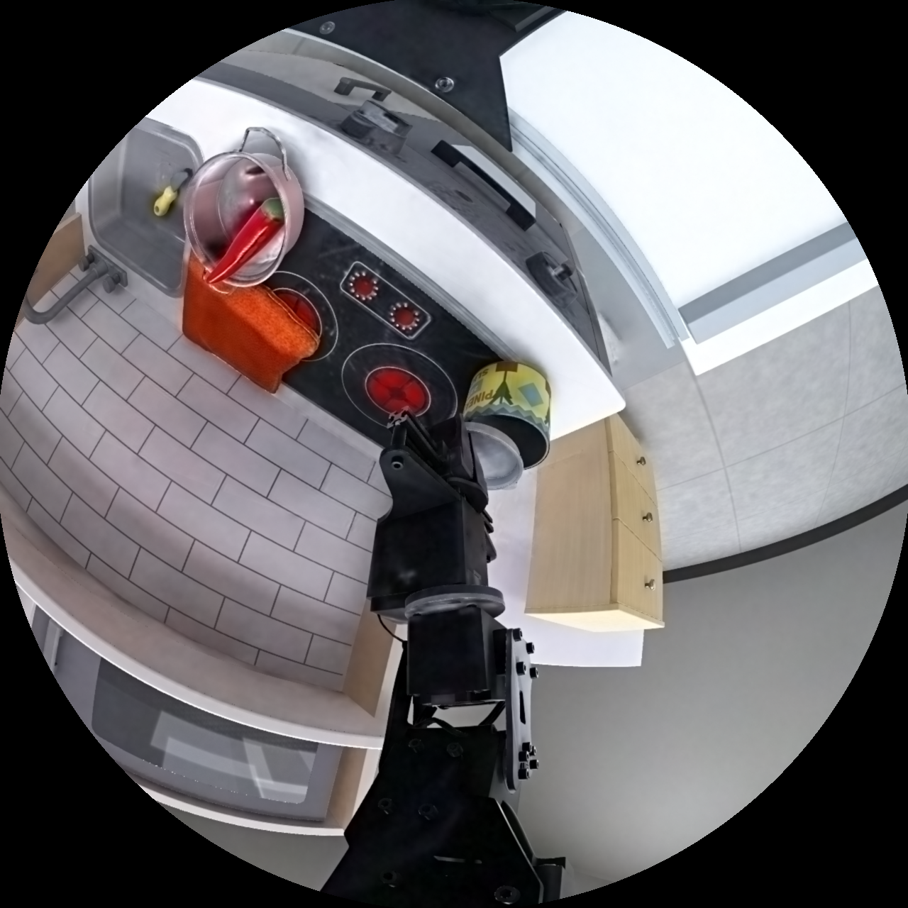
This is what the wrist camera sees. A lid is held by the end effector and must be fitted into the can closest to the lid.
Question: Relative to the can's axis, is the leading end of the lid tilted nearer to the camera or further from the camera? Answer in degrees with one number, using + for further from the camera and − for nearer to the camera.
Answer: 2
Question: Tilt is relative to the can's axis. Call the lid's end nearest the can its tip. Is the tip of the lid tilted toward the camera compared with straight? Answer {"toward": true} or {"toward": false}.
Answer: {"toward": false}
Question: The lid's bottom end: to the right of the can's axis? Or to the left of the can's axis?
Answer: Left
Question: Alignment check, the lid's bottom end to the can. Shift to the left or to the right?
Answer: Right
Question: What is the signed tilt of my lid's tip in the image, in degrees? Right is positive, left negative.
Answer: 3°
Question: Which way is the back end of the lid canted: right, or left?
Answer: It's canted left.
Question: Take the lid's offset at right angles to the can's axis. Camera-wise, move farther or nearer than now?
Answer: Nearer
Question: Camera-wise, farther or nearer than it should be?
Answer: Farther
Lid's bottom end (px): x=477, y=452
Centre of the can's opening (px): x=502, y=445
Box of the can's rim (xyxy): [460, 415, 546, 469]
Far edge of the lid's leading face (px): x=474, y=475
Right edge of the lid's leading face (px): x=519, y=462
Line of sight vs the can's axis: 53°
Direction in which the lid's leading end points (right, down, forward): [0.27, -0.77, 0.58]
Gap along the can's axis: 5.9 mm
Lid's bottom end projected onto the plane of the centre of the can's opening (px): x=479, y=445
